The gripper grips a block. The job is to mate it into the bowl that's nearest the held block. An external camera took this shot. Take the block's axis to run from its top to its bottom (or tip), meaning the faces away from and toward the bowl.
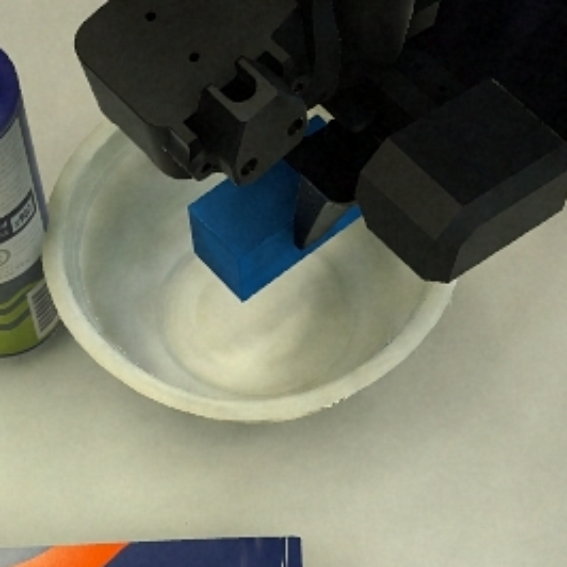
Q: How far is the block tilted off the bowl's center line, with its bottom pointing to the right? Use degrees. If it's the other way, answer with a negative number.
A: 1
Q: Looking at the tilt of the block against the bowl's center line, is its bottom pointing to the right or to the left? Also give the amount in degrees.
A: Right, 1°
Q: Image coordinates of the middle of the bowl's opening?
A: [250, 233]
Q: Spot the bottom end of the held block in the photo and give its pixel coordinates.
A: [281, 231]
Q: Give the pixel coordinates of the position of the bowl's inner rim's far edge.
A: [244, 80]
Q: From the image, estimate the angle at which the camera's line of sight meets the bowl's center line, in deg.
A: 34°
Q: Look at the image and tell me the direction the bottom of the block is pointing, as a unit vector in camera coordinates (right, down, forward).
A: [0.07, 0.37, 0.92]
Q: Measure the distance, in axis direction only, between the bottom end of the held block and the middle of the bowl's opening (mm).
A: 3 mm
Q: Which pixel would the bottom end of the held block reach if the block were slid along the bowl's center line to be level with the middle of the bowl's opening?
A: [281, 235]
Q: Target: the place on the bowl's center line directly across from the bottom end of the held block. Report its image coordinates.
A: [250, 229]
